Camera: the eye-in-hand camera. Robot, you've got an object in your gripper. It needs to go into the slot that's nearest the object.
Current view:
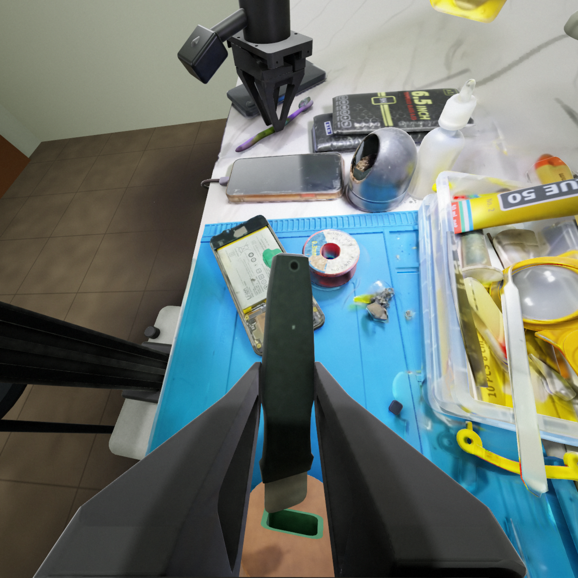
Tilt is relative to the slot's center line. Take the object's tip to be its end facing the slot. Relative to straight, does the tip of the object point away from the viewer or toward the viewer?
toward

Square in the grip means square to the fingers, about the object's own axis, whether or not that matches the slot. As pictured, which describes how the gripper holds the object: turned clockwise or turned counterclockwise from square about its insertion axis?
It's held turned counterclockwise from square.

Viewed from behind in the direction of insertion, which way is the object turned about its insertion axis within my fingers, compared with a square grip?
Anticlockwise

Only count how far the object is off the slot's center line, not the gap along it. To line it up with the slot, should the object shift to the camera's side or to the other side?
the other side

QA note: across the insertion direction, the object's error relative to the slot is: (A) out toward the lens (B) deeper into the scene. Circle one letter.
A

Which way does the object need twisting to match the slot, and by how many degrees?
Clockwise, 31°

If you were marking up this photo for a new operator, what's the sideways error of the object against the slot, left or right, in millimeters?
Left, 3.1 mm

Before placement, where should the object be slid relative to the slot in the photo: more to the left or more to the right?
It should be slid more to the right.

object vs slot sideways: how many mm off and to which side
3.1 mm, left
